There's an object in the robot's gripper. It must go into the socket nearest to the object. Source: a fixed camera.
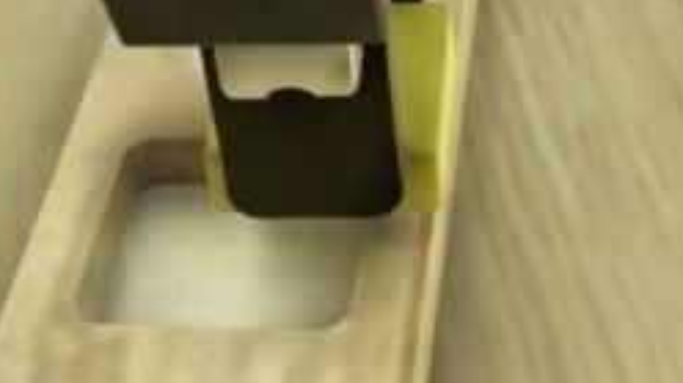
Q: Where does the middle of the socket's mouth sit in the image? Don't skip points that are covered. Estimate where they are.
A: (231, 227)
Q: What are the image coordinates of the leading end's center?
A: (340, 136)
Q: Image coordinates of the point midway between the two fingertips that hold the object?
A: (335, 112)
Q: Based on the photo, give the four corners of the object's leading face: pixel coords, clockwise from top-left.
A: (249, 65), (456, 62), (442, 215), (213, 216)
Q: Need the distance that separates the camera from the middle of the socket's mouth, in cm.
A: 25.3 cm
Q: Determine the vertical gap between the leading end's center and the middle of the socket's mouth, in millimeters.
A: 7.8 mm
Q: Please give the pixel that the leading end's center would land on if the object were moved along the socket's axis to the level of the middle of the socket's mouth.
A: (345, 178)
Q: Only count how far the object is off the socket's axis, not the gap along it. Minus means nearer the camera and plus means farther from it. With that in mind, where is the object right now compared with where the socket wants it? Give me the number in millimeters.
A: +5.9 mm
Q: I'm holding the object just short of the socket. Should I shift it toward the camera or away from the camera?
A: I should shift it toward the camera.
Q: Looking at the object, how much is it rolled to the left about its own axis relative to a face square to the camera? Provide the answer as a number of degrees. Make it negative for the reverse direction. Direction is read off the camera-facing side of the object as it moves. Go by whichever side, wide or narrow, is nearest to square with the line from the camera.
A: +10.5
